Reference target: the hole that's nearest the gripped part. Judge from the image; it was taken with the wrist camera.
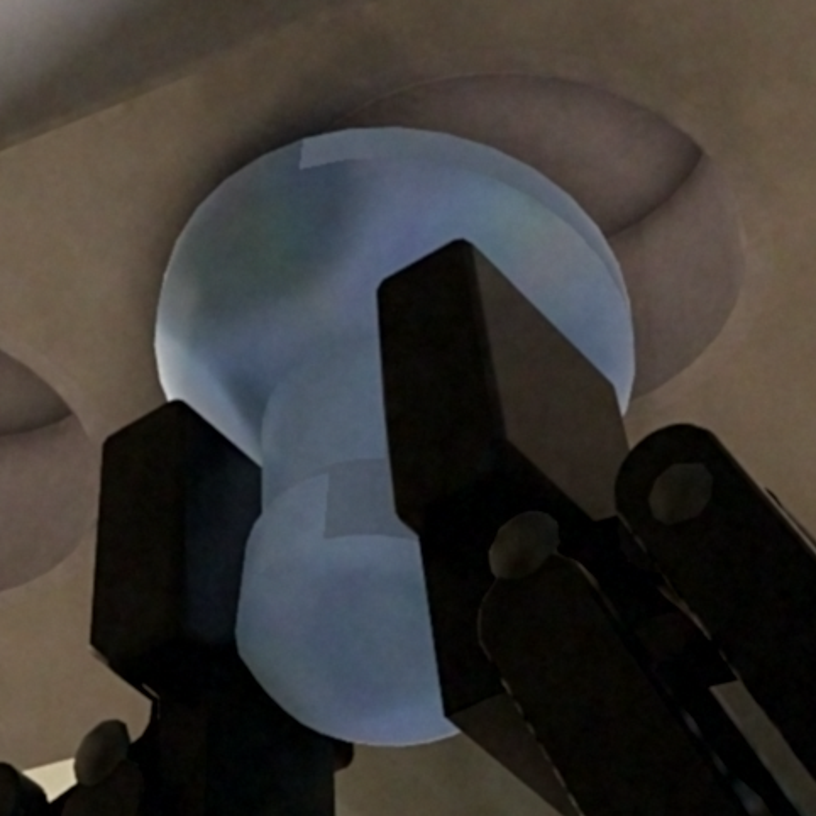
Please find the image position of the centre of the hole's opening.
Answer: (502, 259)

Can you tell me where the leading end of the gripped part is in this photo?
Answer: (392, 325)

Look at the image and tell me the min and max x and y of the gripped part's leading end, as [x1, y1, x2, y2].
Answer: [161, 127, 630, 504]

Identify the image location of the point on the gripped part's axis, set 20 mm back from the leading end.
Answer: (383, 508)

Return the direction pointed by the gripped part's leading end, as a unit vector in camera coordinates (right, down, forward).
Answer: [0.14, -0.45, 0.88]

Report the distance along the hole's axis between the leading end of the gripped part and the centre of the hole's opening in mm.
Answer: 4.7 mm

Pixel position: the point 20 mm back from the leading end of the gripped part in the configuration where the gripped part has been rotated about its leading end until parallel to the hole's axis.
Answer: (384, 533)

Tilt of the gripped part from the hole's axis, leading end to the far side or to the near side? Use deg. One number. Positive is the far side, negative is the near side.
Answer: 7

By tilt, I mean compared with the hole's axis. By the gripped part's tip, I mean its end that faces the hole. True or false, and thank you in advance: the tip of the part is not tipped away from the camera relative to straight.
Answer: False

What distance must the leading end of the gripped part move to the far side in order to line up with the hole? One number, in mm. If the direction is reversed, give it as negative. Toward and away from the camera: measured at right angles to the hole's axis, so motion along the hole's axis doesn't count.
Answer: -2.8

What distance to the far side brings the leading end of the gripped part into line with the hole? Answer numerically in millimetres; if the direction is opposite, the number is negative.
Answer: -2.8

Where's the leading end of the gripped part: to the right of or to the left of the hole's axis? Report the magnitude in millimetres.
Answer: 8.2 mm left

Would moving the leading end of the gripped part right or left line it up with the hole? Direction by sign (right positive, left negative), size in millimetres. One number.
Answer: 8.2
